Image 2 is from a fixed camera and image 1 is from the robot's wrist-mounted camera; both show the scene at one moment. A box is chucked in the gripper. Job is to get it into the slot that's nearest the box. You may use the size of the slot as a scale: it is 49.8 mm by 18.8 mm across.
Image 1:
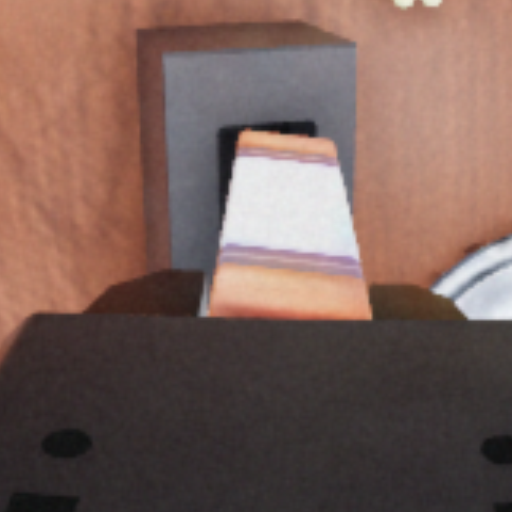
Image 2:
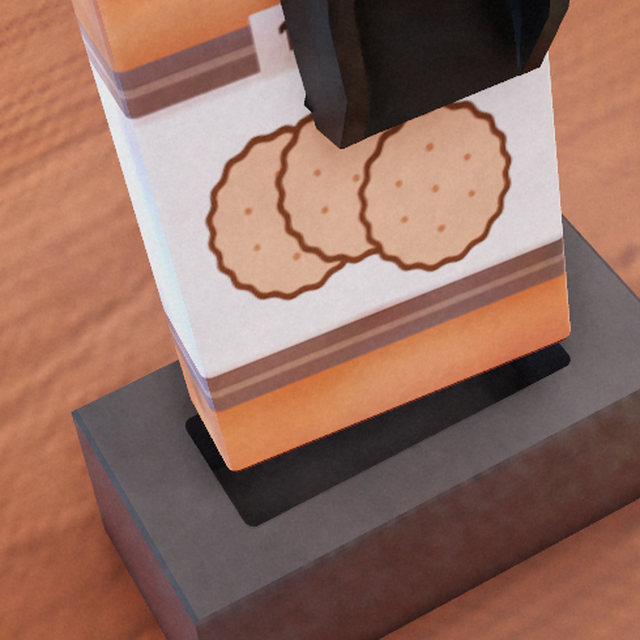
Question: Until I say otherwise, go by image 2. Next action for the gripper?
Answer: Swing the box's tail end 9 deg to the right and 14 deg nearer to the camera, pivoting on its leading end. Twist it 7 deg anticlockwise, as seen from its tail end. Then slide it straight in.
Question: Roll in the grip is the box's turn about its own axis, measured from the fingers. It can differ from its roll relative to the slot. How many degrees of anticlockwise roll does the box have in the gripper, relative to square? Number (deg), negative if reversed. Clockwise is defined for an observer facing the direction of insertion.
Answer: -6
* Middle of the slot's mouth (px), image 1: (268, 251)
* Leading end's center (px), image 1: (272, 258)
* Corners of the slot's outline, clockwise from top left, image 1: (217, 127), (316, 119), (312, 358), (223, 371)
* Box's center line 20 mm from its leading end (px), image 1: (271, 305)
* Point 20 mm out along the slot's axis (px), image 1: (300, 294)
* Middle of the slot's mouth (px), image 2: (377, 392)
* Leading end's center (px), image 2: (378, 372)
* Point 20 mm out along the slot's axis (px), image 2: (379, 304)
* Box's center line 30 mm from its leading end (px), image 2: (343, 188)
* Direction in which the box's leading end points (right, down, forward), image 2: [0.23, 0.74, 0.63]
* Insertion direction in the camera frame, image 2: [0.10, 0.57, 0.82]
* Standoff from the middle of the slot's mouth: 4 mm
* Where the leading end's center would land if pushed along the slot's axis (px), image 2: (378, 389)
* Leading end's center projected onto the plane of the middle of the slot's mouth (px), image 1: (266, 249)
